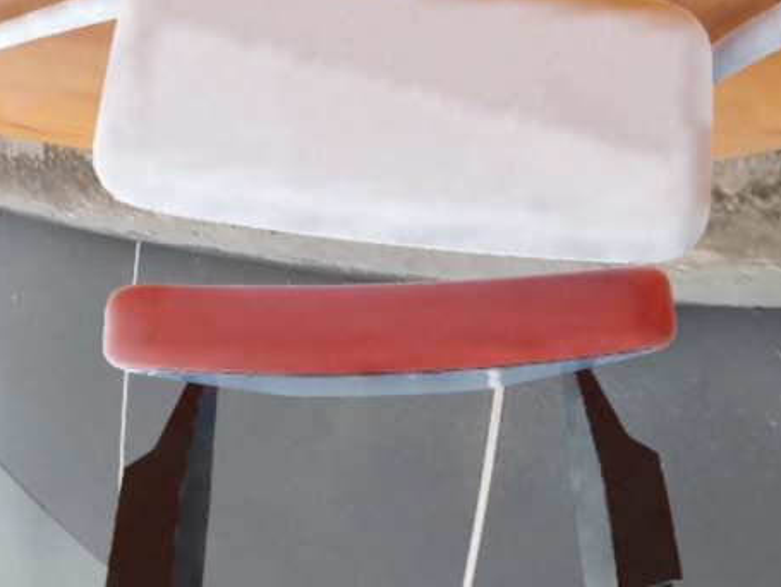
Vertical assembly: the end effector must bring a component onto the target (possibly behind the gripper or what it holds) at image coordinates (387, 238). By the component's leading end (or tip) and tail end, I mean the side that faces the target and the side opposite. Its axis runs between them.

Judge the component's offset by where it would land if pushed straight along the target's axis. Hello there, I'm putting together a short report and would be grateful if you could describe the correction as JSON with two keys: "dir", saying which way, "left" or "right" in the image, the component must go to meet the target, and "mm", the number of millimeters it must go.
{"dir": "left", "mm": 3}

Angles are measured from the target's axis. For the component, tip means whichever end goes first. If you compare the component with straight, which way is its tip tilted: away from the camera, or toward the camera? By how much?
Away from the camera, 15.5 degrees

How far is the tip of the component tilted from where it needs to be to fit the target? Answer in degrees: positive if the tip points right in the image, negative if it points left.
-8.5°

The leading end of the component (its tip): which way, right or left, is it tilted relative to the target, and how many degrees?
Left, 8.5°

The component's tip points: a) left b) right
a
